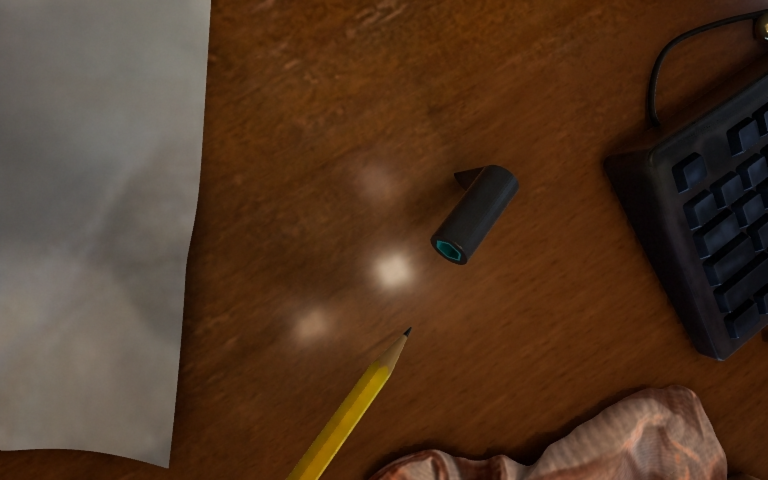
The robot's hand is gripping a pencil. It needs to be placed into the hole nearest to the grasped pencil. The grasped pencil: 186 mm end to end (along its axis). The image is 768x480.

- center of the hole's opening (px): (448, 250)
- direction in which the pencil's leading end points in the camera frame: [0.57, -0.65, 0.50]
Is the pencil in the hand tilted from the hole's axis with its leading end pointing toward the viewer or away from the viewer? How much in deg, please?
10 degrees away
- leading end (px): (411, 327)
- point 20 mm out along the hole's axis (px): (419, 289)
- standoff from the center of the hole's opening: 34.4 mm
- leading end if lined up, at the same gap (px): (397, 319)
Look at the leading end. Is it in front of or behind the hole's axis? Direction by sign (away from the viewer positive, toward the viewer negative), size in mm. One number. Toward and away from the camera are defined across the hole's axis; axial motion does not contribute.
-3.4
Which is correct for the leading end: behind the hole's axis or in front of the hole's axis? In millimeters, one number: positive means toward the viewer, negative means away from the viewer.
3.4
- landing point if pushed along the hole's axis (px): (462, 256)
